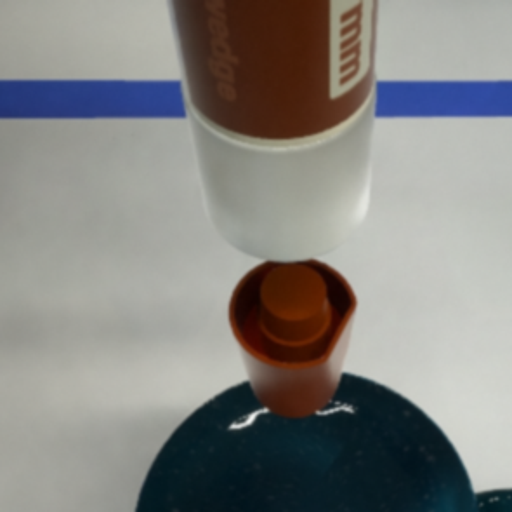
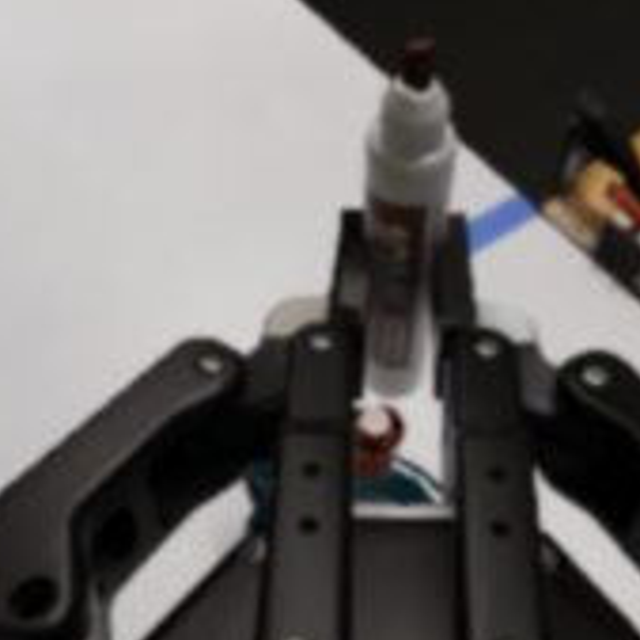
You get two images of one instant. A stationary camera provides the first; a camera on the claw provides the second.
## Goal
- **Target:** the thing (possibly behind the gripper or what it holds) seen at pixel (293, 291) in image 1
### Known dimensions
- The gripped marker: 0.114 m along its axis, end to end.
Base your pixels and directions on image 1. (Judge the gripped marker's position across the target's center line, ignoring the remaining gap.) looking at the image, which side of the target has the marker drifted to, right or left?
left
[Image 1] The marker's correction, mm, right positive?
0.6 mm
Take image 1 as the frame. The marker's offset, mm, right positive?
-0.6 mm
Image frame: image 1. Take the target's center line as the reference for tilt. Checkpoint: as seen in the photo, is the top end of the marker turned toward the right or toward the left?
left
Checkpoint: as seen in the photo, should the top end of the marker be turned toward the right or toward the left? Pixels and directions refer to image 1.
right
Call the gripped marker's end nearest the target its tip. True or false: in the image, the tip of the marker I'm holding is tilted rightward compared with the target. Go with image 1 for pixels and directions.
True
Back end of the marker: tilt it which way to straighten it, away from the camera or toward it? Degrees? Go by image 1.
Toward the camera, 3°
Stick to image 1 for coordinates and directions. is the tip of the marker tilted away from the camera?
no
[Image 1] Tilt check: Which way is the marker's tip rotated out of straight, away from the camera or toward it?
The tip is rotated 3° toward the camera.
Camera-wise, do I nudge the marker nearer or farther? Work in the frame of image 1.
farther
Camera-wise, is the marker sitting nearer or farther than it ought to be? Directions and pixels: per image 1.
nearer
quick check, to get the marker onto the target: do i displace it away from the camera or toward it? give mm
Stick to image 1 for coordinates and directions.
away from the camera, 4.0 mm
